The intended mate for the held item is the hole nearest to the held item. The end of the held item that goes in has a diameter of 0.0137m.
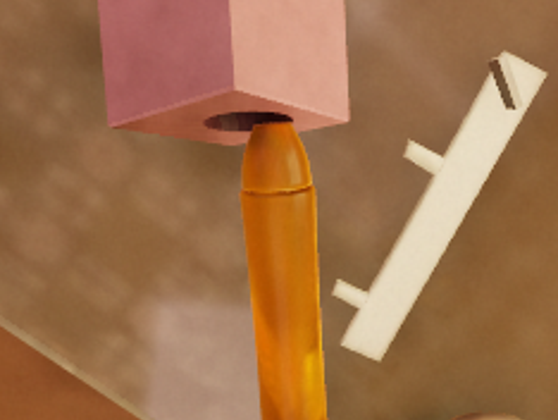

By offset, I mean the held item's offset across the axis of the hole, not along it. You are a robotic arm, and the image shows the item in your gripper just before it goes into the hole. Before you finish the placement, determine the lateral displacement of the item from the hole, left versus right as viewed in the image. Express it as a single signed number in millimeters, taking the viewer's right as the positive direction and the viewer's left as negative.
+4.2 mm
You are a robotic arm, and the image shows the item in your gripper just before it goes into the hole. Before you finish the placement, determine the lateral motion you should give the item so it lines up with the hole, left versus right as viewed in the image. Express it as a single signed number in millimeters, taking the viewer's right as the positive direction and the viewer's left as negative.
-4.2 mm
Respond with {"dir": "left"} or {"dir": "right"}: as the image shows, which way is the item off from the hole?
{"dir": "right"}
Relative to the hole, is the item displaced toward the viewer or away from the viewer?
Toward the viewer
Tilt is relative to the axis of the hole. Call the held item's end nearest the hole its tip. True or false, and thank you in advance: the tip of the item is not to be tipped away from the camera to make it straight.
False
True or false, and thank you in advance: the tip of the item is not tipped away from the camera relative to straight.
True
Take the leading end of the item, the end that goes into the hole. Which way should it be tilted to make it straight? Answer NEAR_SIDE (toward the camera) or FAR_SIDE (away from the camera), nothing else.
FAR_SIDE
